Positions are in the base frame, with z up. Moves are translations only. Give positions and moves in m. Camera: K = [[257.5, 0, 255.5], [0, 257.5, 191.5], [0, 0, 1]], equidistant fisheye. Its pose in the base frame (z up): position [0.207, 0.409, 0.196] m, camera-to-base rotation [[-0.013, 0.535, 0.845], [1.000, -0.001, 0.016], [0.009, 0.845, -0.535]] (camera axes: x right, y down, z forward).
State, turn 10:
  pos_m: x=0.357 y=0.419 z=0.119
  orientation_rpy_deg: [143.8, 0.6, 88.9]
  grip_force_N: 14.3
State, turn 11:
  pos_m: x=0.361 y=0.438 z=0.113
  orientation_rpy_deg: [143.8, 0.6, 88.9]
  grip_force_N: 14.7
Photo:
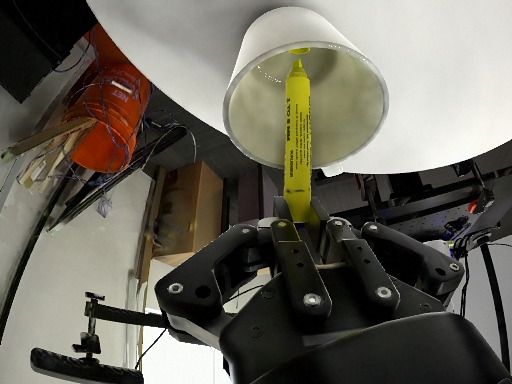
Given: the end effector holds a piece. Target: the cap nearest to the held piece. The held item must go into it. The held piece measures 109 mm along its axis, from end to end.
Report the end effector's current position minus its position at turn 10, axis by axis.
x=0.004 y=0.019 z=-0.006
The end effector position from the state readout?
x=0.361 y=0.438 z=0.113
